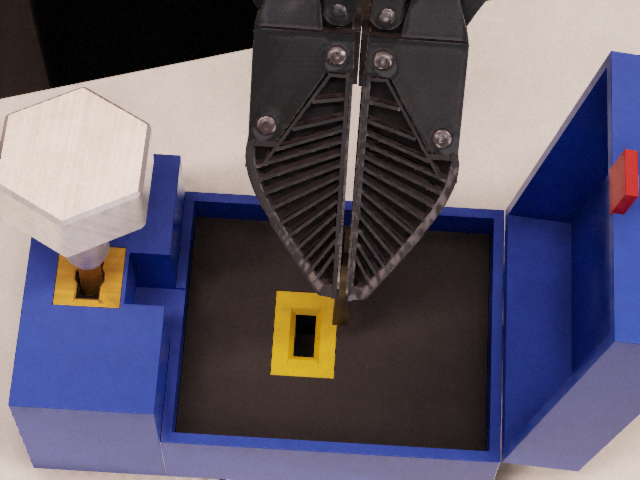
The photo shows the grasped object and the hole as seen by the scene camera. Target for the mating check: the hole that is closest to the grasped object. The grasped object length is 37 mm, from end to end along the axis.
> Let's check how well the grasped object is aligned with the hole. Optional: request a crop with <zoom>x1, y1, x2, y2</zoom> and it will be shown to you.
<zoom>220, 220, 420, 420</zoom>
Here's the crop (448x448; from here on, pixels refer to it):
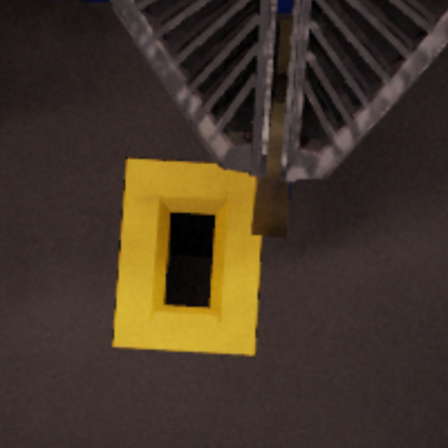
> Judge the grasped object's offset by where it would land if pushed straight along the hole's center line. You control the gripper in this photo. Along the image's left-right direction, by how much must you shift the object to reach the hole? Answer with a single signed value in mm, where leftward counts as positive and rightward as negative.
+10 mm
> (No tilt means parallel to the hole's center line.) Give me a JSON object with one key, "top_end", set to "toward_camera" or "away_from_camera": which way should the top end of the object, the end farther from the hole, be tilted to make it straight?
{"top_end": "toward_camera"}
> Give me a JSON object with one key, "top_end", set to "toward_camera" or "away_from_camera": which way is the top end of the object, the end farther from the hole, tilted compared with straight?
{"top_end": "away_from_camera"}
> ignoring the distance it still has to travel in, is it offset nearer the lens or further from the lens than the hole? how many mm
further from the lens, 1 mm
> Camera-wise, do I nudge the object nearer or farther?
nearer
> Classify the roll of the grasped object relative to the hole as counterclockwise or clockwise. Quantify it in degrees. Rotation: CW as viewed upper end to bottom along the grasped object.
1 degree clockwise
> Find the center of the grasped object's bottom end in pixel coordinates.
x=272, y=194
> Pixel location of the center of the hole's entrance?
x=190, y=255
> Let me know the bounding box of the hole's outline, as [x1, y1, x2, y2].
[155, 200, 224, 311]
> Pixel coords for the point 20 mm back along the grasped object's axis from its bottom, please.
x=278, y=118
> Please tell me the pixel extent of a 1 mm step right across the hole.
7.9
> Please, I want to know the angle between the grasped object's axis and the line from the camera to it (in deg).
27
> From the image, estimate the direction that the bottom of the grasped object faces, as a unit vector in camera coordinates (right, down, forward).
[-0.03, 0.49, 0.87]
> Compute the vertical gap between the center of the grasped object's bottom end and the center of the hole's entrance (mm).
18
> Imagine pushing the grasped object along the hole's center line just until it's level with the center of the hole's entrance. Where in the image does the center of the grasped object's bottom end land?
x=268, y=251
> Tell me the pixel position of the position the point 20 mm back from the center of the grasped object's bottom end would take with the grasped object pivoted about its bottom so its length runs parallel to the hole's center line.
x=276, y=128
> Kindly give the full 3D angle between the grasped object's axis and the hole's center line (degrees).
4
